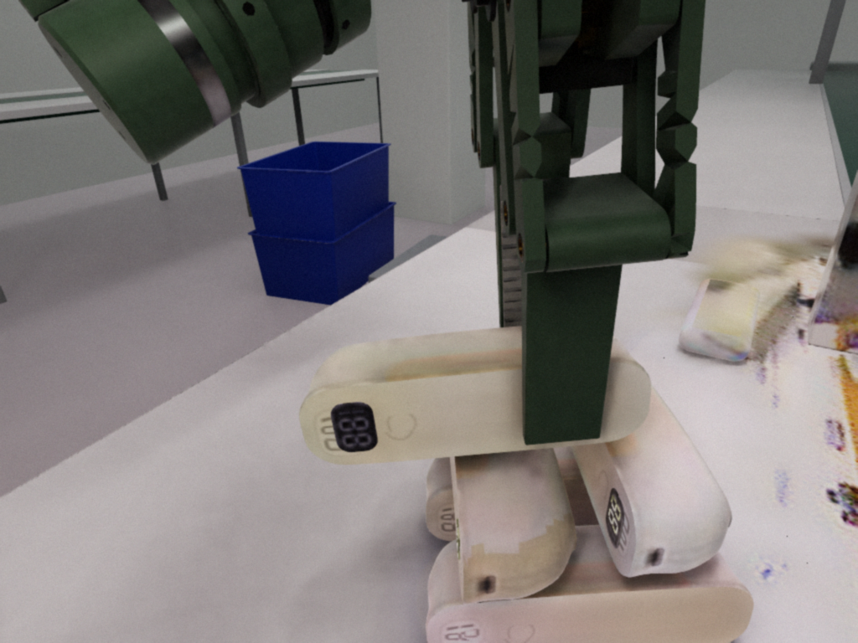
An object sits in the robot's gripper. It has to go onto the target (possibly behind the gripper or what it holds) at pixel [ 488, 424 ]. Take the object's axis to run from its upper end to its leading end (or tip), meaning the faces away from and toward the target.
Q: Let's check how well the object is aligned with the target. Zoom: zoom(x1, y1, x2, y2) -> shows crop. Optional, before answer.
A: zoom(260, 230, 650, 620)
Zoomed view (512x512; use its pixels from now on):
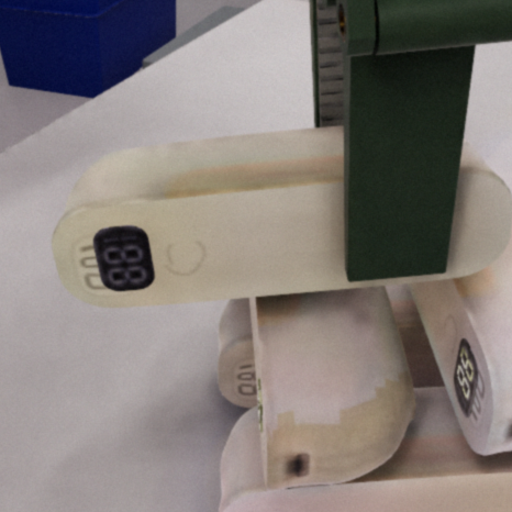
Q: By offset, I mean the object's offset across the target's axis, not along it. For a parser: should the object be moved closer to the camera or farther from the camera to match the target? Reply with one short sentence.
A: It should be moved farther from the camera.
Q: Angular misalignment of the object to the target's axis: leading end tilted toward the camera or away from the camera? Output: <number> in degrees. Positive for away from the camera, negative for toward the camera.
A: 0.7
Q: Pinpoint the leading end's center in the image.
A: (279, 260)
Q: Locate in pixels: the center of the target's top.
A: (300, 254)
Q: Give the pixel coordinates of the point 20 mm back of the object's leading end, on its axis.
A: (275, 199)
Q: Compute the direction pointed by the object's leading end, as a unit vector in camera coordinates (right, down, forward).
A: [0.09, 0.88, 0.46]
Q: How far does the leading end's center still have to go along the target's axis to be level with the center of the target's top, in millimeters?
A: 7.3 mm
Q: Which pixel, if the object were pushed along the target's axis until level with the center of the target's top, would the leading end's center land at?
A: (279, 281)
